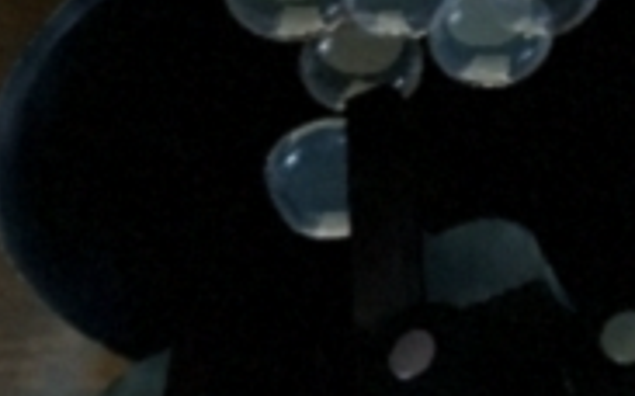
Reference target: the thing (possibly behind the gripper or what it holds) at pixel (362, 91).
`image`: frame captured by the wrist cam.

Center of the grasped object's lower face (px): (334, 161)
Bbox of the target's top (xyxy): [324, 64, 400, 117]
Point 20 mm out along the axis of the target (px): (367, 207)
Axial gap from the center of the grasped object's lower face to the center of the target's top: 10.6 mm
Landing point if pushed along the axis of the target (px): (334, 102)
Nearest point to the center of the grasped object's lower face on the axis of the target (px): (365, 149)
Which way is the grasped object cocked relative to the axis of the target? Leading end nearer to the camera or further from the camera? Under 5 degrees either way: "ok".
Further
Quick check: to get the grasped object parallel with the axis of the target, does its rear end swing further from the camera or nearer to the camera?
Further
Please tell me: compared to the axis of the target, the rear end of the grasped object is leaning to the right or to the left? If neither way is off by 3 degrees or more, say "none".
none
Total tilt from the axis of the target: 10 degrees
